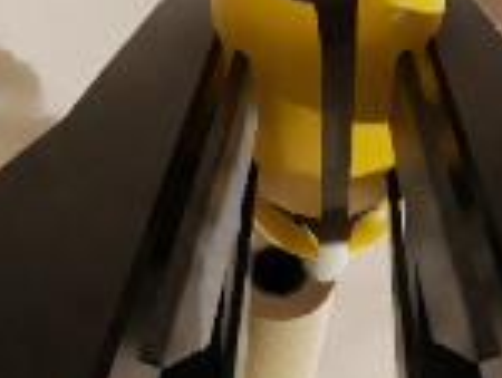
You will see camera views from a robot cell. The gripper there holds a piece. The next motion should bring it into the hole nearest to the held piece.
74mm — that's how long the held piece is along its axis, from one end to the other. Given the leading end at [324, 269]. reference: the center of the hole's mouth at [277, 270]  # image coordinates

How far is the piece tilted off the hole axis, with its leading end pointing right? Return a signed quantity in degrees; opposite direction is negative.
4
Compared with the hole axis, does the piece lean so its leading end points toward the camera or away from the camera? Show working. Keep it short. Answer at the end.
If it were straight, the piece would be seen about 36° from end-on
It's seen about 18° from end-on
Its back end leans 36 - 18 = 18° toward the camera, so its leading end points away from the camera
Answer: away
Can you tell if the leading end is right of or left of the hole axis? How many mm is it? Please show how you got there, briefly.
Leading end at [324, 269], hole at [277, 270]
Gap along the axis ≈ 1.2 mm
Pushed straight in, it lands at [323, 275]
Its miss has a component of 46.0 px right
Scale that way ≈ 8.42 px/mm
Offset = 46.0 / 8.42 = 5.5 mm
Answer: right, 5.5 mm
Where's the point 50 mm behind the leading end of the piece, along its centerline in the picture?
[325, 83]
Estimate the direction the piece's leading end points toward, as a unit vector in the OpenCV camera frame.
[-0.03, 0.50, 0.87]
